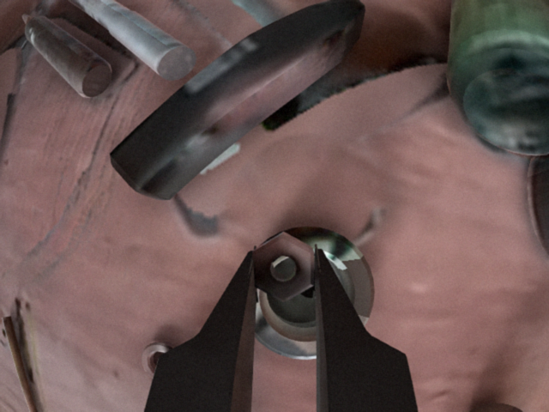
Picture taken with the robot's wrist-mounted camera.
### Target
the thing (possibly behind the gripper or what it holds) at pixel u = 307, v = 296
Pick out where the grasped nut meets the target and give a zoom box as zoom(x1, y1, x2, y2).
zoom(160, 132, 440, 412)
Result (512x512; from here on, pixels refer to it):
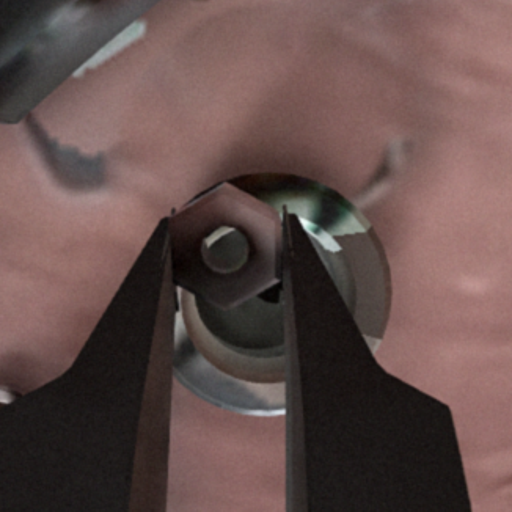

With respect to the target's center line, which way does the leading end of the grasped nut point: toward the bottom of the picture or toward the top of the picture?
Up

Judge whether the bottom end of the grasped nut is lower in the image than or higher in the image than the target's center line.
Higher

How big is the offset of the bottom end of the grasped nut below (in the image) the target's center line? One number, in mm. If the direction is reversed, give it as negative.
-9.4

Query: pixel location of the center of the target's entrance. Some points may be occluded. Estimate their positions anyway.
[269, 300]

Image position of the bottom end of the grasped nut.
[226, 237]

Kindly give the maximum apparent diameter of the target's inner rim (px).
172 px

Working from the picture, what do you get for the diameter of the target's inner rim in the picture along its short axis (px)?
165 px

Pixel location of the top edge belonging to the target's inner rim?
[269, 214]

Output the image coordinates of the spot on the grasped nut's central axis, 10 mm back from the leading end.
[224, 251]

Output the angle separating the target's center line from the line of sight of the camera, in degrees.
10°

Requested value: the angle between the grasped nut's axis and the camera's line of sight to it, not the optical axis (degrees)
10°

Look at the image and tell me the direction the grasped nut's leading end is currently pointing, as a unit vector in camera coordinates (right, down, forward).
[0.06, 0.03, 1.00]

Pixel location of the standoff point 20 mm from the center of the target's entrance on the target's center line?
[278, 330]

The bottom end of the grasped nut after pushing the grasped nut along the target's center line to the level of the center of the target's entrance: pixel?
[227, 237]
